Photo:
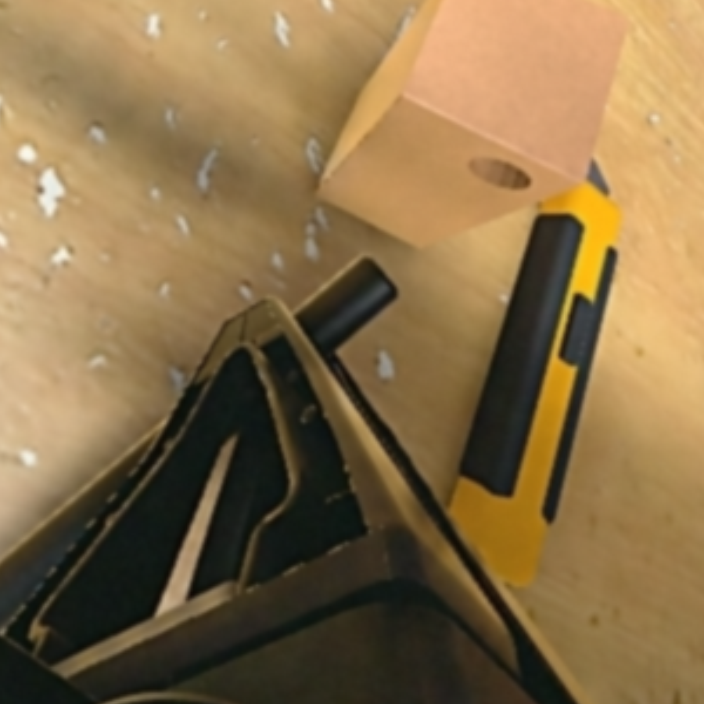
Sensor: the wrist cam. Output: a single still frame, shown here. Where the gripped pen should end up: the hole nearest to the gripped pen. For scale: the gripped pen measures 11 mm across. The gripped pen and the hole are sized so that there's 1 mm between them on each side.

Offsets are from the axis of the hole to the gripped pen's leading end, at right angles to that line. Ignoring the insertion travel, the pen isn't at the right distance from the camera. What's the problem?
It's too far from the camera.

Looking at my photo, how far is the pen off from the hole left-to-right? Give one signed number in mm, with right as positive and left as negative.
-14.5 mm

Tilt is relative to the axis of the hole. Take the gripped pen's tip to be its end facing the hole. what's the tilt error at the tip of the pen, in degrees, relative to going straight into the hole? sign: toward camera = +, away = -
+11°

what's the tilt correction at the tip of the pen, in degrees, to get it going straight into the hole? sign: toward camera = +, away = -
-11°

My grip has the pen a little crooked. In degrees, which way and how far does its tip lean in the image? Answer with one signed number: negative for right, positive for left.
-28°

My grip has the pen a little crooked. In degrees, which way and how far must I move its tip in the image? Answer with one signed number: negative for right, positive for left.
28°

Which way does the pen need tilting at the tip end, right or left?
Left
